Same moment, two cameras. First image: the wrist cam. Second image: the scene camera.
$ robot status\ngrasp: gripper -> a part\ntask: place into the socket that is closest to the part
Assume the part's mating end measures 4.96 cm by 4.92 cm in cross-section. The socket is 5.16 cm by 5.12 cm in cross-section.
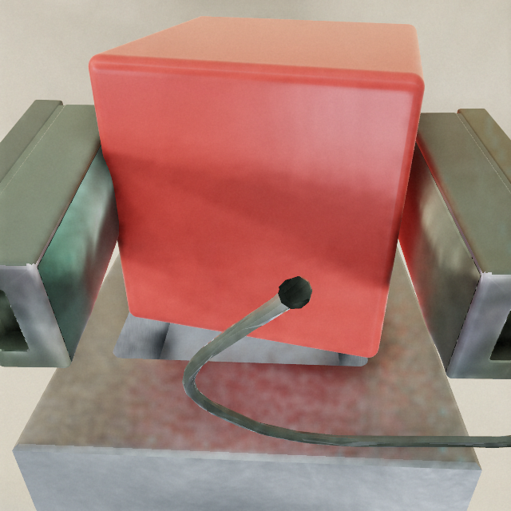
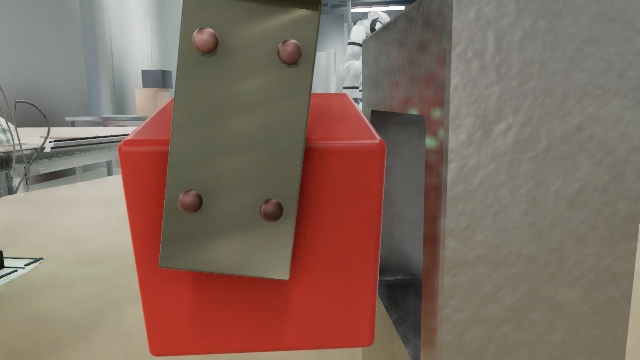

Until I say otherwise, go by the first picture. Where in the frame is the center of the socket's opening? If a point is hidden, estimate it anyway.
[246, 286]
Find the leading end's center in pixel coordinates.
[272, 270]
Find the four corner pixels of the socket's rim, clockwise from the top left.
[163, 232], [342, 235], [369, 366], [109, 358]
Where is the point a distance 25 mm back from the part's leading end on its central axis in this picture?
[275, 169]
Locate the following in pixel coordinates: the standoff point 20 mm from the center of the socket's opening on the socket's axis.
[245, 212]
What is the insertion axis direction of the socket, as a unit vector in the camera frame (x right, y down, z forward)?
[0.00, 0.85, 0.53]
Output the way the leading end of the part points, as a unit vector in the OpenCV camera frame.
[0.00, 0.85, 0.53]
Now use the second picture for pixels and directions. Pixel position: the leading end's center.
[361, 205]
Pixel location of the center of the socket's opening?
[390, 218]
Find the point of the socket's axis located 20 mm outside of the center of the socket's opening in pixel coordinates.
[308, 221]
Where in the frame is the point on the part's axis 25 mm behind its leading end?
[263, 208]
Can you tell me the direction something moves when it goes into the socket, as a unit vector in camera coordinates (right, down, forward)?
[1.00, -0.03, 0.08]
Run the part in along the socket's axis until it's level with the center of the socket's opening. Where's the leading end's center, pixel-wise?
[384, 205]
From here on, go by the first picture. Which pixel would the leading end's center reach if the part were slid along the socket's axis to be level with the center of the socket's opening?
[272, 291]
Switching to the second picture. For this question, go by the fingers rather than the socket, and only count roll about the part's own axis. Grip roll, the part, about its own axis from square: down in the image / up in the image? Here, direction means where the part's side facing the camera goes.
Down
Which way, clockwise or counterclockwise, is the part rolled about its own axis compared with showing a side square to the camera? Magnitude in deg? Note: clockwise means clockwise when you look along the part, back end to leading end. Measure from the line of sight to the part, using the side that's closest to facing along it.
25° clockwise
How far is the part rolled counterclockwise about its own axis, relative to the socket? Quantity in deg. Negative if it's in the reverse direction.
-11
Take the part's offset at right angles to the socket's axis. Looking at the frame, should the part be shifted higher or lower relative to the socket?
Lower
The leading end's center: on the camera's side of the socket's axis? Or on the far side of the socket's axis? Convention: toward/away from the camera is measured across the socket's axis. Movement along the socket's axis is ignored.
Far side
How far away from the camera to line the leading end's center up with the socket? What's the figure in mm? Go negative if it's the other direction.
-5.7
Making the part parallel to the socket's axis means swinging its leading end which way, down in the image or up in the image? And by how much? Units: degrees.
0°
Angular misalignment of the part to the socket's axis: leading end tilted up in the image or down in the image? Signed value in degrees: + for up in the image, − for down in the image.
0
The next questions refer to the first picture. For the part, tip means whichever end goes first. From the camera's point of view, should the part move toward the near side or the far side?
Toward the far side.
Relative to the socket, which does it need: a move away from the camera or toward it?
away
